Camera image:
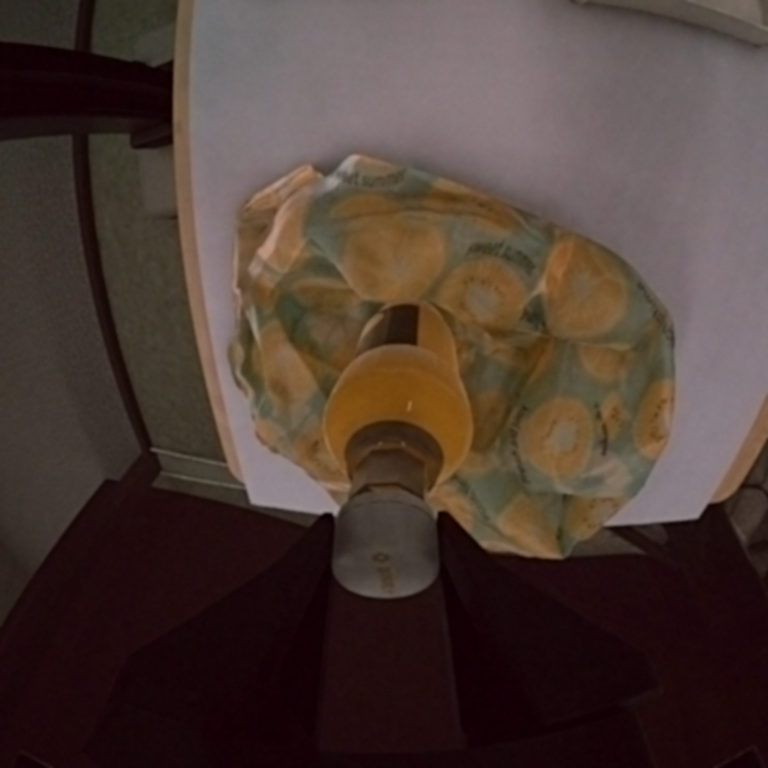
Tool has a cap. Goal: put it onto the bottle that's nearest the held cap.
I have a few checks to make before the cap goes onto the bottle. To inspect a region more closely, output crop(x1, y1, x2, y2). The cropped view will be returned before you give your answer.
crop(320, 450, 470, 600)
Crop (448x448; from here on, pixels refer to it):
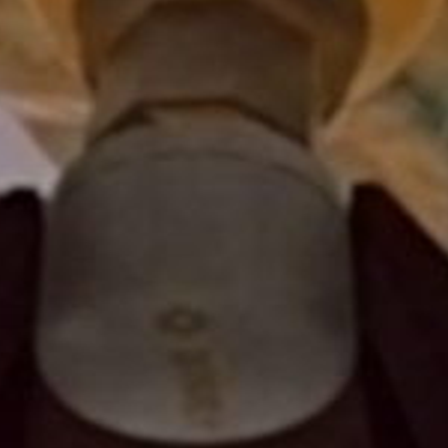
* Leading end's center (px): (197, 218)
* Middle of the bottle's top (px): (202, 177)
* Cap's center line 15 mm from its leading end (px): (196, 338)
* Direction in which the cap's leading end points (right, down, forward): [0.01, -0.52, 0.86]
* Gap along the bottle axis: 4.4 mm
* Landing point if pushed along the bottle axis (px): (201, 188)
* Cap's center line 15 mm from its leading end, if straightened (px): (181, 336)
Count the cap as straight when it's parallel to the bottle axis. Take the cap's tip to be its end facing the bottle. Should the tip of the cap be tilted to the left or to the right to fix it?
The tip should be tilted to the right.
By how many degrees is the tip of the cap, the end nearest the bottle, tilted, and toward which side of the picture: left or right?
5° to the left
